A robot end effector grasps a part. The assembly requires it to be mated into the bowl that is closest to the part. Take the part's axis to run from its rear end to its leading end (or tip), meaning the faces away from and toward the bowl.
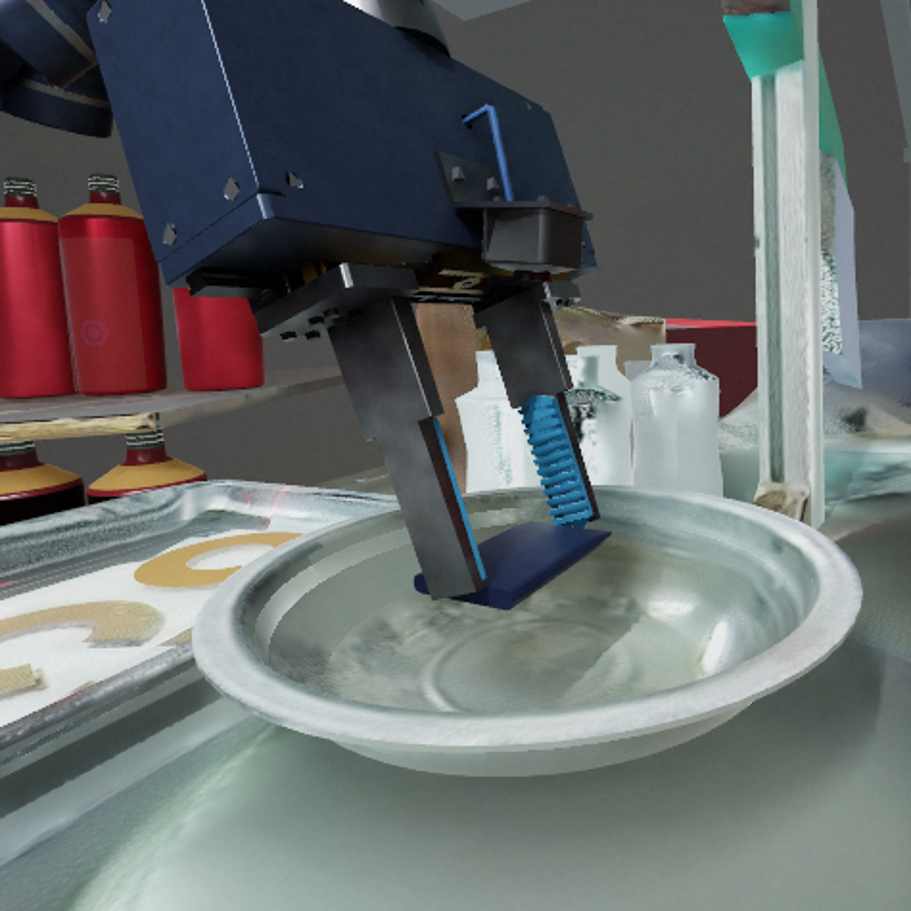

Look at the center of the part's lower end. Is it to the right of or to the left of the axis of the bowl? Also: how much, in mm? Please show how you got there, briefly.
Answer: Leading end at [517, 567], bowl at [544, 560]
Gap along the axis ≈ 1.9 mm
Pushed straight in, it lands at [517, 573]
Its miss has a component of 28.2 px to the left
Scale that way ≈ 2.97 px/mm
Offset = 28.2 / 2.97 = 9.5 mm
Final answer: left, 9.5 mm
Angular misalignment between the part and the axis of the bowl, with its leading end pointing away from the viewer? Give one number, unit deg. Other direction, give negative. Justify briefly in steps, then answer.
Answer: If it were straight, the part would be seen about 70° from end-on
It's seen about 69° from end-on
Its rear end leans 70 - 69 = 1° toward the viewer, so its leading end points away from the viewer
Final answer: 1
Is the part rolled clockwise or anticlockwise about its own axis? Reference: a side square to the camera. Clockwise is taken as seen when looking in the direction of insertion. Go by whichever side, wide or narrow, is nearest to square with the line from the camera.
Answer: clockwise
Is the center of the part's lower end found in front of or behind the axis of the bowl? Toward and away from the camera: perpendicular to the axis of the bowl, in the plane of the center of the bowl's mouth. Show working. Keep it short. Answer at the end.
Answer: Leading end at [517, 567], bowl at [544, 560]
Gap along the axis ≈ 1.9 mm
Pushed straight in, it lands at [517, 573]
Its miss has a component of 10.4 px toward the viewer
Scale that way ≈ 1.02 px/mm
Offset = 10.4 / 1.02 = 10.2 mm
Final answer: in front
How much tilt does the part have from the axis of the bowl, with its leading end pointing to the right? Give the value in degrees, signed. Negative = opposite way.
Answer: 0
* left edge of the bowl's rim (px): [265, 583]
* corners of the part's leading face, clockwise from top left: [415, 592], [520, 535], [603, 546], [512, 611]
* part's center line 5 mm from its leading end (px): [516, 552]
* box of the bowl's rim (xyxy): [247, 495, 820, 709]
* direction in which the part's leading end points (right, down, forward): [0.03, 0.99, 0.10]
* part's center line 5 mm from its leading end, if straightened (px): [516, 552]
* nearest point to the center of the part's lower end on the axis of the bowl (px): [544, 555]
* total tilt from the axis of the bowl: 1°
